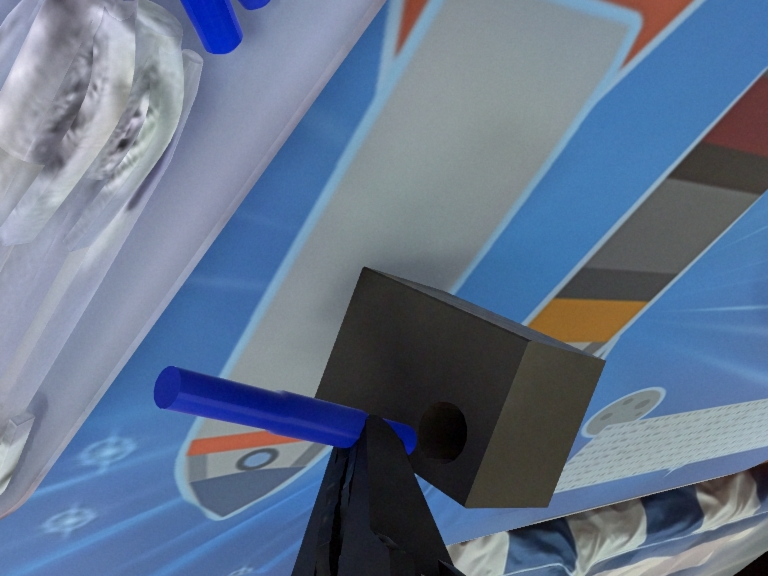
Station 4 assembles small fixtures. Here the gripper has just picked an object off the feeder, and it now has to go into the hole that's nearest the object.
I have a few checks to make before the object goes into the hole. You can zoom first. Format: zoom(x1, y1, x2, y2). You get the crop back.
zoom(260, 336, 500, 576)
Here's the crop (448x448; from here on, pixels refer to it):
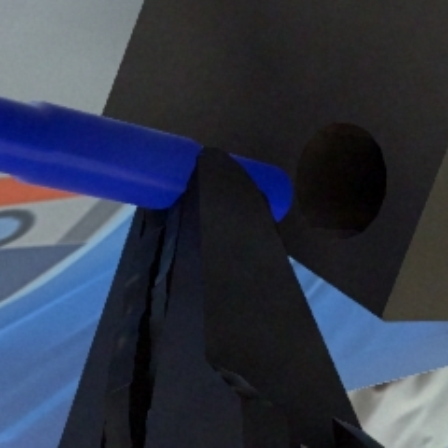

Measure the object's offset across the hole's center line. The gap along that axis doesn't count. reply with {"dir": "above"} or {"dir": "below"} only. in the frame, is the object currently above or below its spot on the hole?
{"dir": "below"}

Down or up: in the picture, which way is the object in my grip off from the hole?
down

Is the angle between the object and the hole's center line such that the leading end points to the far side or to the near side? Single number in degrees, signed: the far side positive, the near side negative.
2.9

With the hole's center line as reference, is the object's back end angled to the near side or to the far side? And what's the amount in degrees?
Near side, 2.9 degrees

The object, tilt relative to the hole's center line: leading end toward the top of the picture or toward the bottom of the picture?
Down

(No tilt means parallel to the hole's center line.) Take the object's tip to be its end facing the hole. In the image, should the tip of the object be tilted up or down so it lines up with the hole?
up
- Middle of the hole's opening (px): [339, 180]
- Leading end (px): [275, 196]
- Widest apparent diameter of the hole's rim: 118 px
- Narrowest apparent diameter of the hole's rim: 91 px

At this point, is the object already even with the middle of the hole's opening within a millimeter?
No
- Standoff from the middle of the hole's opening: 10.3 mm
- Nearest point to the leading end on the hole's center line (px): [278, 173]
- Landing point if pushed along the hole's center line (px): [337, 201]
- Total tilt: 5.6 degrees
